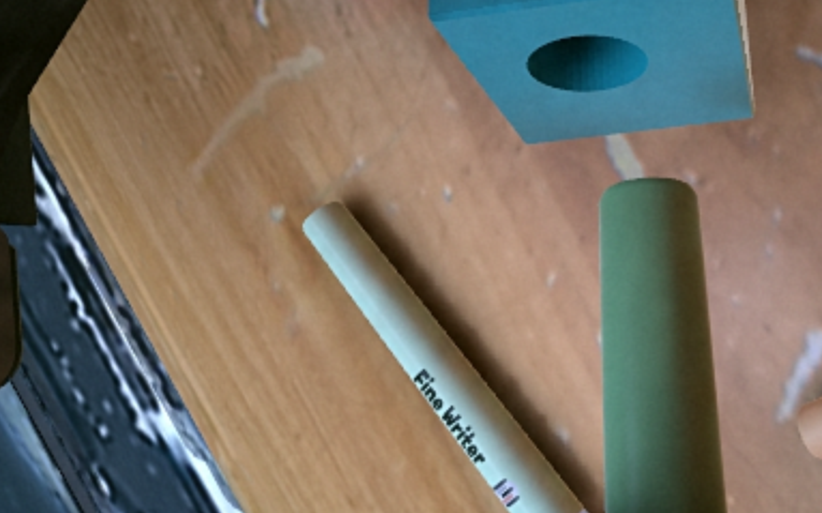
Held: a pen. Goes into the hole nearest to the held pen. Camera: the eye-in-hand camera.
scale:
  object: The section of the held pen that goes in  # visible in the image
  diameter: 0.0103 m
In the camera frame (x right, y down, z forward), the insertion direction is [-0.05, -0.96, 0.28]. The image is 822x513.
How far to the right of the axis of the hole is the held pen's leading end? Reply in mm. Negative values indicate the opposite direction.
5
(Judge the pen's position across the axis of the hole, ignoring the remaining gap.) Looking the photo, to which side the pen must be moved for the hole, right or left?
Left
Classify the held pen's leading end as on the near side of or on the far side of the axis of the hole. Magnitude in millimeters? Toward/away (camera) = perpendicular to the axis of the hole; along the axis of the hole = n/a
far side, 2 mm
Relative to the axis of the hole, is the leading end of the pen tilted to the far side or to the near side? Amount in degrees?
far side, 1°
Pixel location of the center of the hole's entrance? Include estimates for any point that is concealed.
(587, 65)
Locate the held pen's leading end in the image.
(648, 191)
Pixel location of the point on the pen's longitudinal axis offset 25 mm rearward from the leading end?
(663, 463)
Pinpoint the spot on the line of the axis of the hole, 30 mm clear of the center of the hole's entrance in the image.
(600, 378)
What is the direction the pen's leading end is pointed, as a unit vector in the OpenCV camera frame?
[-0.05, -0.95, 0.30]
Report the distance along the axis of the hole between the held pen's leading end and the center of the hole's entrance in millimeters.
12 mm
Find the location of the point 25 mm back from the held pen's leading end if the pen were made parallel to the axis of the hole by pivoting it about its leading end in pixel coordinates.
(663, 463)
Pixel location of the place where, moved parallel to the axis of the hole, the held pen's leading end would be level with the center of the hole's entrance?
(641, 71)
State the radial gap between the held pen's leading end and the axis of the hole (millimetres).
5 mm
